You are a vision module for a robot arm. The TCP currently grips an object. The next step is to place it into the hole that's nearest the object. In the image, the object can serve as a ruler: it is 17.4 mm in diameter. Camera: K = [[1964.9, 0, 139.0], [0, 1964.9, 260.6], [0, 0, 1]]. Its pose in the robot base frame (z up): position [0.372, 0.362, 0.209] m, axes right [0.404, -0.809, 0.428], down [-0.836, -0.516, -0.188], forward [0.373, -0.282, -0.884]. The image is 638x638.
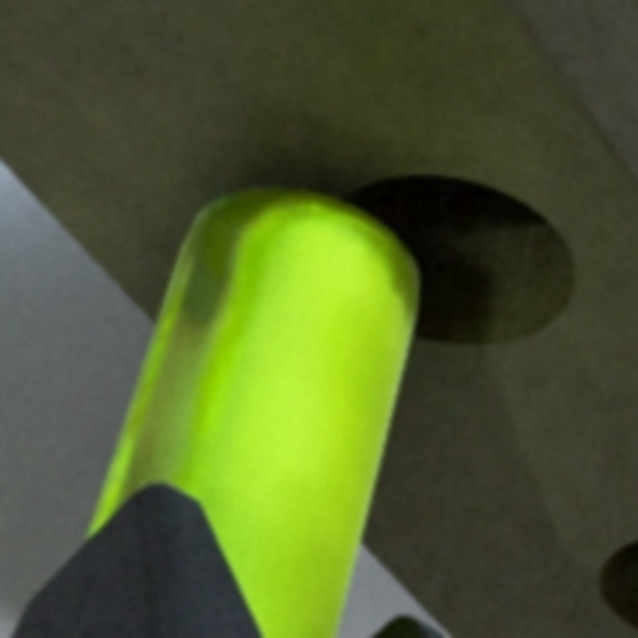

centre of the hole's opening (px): (445,263)
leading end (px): (307,250)
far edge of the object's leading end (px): (295,308)
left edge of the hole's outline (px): (320,232)
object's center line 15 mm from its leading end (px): (255,428)
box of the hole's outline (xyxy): [320, 175, 576, 344]
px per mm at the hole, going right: 13.9
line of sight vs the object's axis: 58 degrees
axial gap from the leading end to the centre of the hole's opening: 2.2 mm
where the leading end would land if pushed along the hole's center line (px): (313,227)
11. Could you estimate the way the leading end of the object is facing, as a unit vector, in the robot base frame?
[0.98, 0.05, -0.17]
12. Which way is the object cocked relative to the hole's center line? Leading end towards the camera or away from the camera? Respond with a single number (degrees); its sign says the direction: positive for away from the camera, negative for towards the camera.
-7
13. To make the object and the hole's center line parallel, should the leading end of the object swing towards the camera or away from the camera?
away
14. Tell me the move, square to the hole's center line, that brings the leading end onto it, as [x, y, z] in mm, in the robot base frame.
[1.3, -8.8, 4.4]
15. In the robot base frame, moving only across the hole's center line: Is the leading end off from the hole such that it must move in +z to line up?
yes
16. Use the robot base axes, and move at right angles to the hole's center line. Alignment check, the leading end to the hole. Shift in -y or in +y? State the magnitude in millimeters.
8.8 mm -y
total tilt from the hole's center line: 7 degrees
